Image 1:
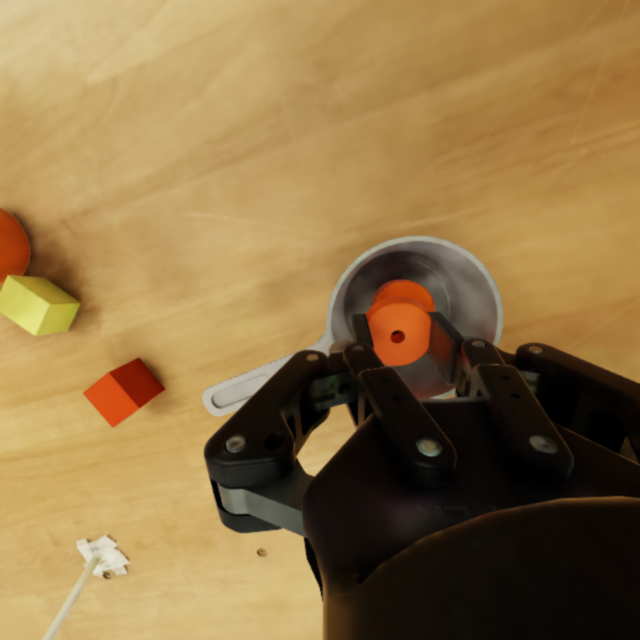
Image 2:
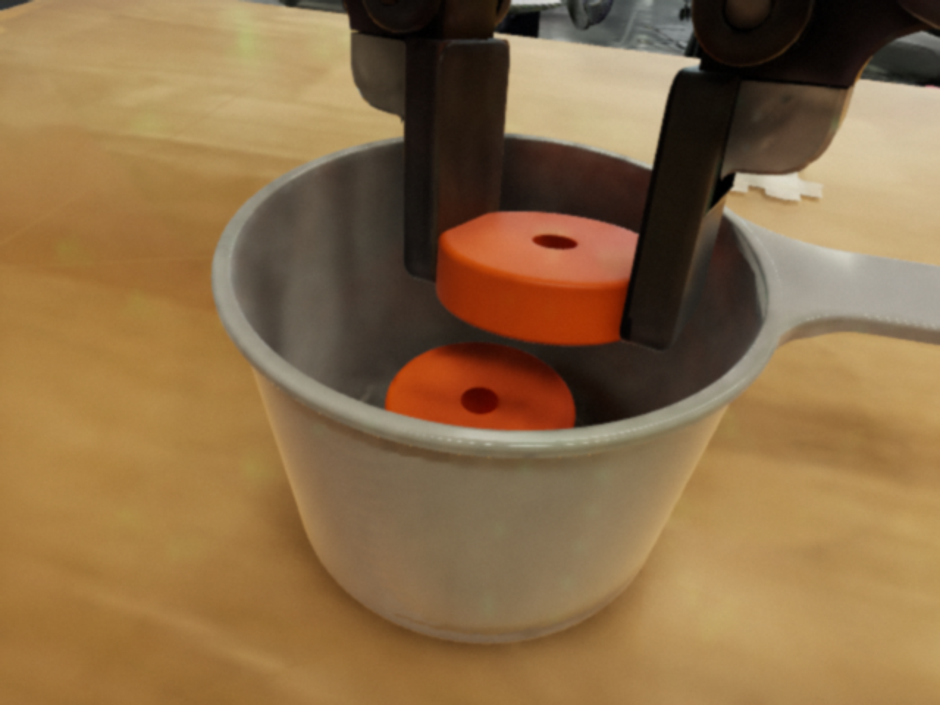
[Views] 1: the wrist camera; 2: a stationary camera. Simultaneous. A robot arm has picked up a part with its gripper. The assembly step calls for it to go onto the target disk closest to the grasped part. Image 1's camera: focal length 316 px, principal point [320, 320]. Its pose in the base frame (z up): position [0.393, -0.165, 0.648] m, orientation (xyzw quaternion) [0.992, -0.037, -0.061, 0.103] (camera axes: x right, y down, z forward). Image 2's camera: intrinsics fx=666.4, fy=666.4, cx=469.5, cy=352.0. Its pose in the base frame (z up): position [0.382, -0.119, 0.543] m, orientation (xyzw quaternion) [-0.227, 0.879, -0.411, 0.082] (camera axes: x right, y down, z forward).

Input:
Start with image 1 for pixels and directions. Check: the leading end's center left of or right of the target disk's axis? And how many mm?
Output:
8.3 mm left
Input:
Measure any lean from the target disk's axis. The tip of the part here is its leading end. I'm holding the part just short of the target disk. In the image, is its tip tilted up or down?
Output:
Up
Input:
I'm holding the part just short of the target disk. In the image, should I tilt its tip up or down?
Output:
Down
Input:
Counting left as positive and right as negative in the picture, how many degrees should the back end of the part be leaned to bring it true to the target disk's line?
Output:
6°
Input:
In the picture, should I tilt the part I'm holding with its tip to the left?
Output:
No
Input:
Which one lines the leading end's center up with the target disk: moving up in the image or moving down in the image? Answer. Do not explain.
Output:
Up
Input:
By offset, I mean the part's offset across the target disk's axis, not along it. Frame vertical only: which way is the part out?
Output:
Toward the bottom
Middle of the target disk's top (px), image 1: [403, 311]
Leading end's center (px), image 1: [394, 327]
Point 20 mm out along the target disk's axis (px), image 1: [409, 317]
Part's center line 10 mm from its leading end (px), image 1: [398, 336]
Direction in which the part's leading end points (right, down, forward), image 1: [0.01, -0.41, 0.91]
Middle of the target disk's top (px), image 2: [480, 400]
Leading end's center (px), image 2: [544, 298]
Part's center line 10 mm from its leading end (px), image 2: [552, 241]
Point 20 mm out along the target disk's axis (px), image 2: [486, 318]
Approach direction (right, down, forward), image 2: [-0.04, 0.76, 0.65]
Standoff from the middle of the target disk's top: 25.0 mm
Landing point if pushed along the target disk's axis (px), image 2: [529, 403]
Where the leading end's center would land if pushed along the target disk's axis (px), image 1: [389, 318]
